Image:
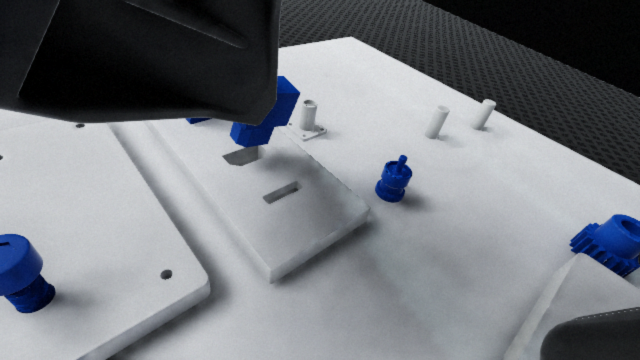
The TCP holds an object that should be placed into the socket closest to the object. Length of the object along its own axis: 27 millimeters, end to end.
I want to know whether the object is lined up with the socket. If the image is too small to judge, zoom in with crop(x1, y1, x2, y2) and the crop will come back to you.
crop(190, 100, 290, 200)
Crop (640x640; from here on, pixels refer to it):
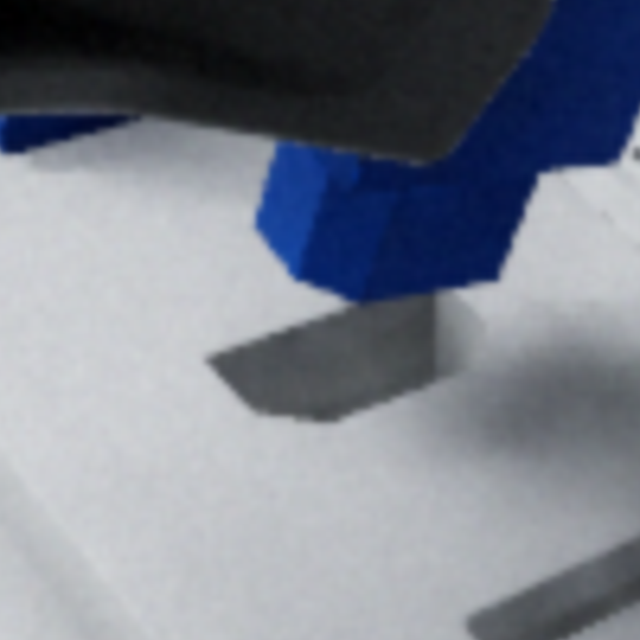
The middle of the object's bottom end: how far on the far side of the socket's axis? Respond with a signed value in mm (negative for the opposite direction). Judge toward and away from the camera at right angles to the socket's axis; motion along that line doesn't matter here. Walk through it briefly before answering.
Bottom at (396, 251), socket at (364, 353)
Gap along the axis ≈ 9.1 mm
Pushed straight in, it lands at (395, 358)
Its miss has a component of 5.1 px closer to the camera
Scale that way ≈ 9.11 px/mm
Offset = 5.1 / 9.11 = 0.6 mm
Final answer: -0.6
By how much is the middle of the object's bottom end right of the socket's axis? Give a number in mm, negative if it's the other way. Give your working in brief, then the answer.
Bottom at (396, 251), socket at (364, 353)
Gap along the axis ≈ 9.1 mm
Pushed straight in, it lands at (395, 358)
Its miss has a component of 31.8 px right
Scale that way ≈ 14.8 px/mm
Offset = 31.8 / 14.8 = 2.1 mm
Final answer: 2.1
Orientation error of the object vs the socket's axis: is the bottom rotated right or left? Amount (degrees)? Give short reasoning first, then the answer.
Bottom at (396, 251)
10 mm back along its center line: (439, 129)
If it were straight, that would be at (398, 122)
The difference has a component of 41.5 px right
At about 16.17 px/mm, that's 41.5 / 16.17 = 2.6 mm
Its top leans asin(2.6 / 10) = 15° that way, so its bottom points left
Final answer: 15° left
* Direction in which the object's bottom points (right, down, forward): [-0.40, 0.69, 0.60]
